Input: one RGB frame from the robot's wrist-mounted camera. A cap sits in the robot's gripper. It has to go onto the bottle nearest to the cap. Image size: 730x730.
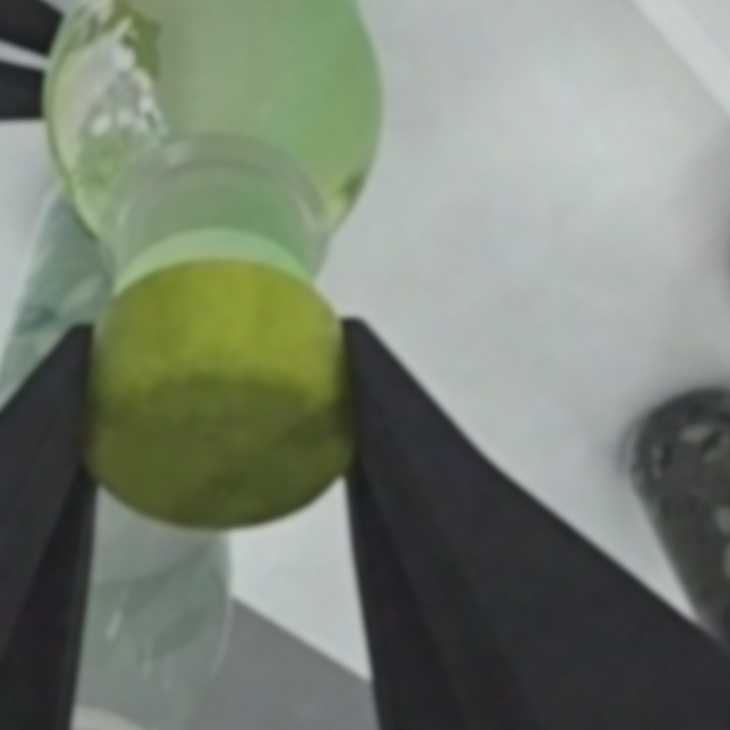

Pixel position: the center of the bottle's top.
(215, 314)

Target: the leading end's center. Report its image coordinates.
(218, 350)

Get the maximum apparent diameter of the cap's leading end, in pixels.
251 px

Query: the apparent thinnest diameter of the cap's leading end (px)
173 px

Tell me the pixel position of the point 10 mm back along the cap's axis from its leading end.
(218, 425)

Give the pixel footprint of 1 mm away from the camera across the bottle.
6.3

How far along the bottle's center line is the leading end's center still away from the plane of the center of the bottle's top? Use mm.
4.3 mm

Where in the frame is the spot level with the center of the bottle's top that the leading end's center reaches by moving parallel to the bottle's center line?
(218, 325)

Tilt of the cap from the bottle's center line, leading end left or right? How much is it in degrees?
right, 1°

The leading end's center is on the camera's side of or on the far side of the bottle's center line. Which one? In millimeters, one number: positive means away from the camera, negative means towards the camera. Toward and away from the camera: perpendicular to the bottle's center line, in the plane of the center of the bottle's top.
1.7

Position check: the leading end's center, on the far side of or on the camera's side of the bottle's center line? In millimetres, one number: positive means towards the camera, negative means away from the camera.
-1.7

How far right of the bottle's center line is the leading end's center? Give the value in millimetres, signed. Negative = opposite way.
0.3

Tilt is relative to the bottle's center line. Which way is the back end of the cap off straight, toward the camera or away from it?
Away from the camera, by 6°.

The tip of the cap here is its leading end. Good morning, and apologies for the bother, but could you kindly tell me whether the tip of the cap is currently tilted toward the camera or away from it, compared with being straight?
Toward
